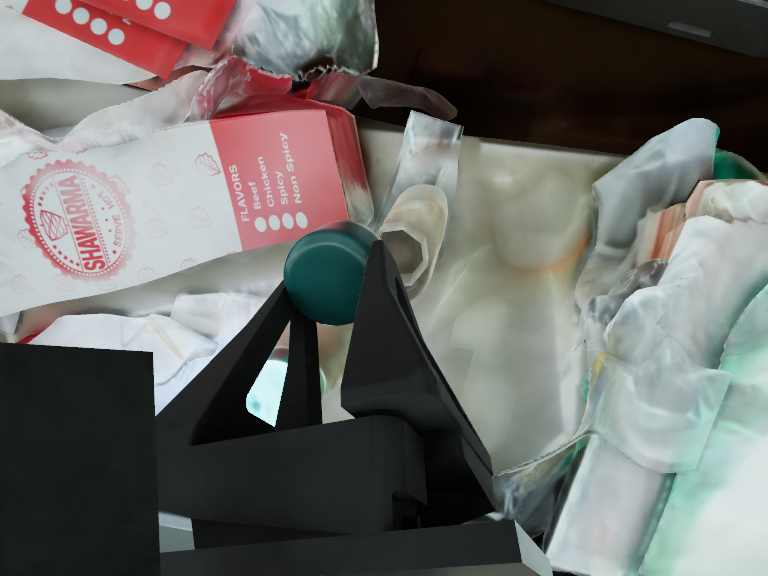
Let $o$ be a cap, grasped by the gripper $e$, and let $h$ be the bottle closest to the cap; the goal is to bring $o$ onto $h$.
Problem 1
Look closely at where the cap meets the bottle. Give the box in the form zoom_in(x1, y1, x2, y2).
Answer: zoom_in(270, 130, 480, 340)
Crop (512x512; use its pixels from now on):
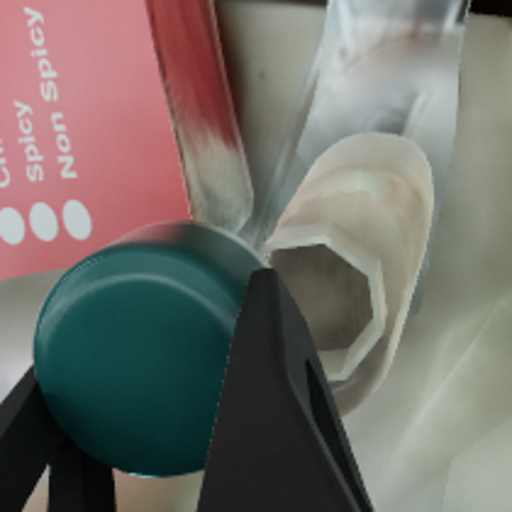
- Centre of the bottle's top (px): (305,312)
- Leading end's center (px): (185,328)
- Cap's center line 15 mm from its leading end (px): (158,354)
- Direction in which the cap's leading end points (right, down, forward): [0.19, -0.31, 0.93]
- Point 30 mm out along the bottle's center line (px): (284,353)

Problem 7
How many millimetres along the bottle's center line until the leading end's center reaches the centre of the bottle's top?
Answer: Can't tell exactly when looking along the axis: probably 22 to 43 mm. A side view would help.
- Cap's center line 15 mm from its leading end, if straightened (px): (163,351)
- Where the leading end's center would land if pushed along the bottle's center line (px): (220,291)

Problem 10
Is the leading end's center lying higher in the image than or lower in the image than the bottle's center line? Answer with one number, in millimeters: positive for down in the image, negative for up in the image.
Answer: -3.7
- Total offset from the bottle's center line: 16.7 mm
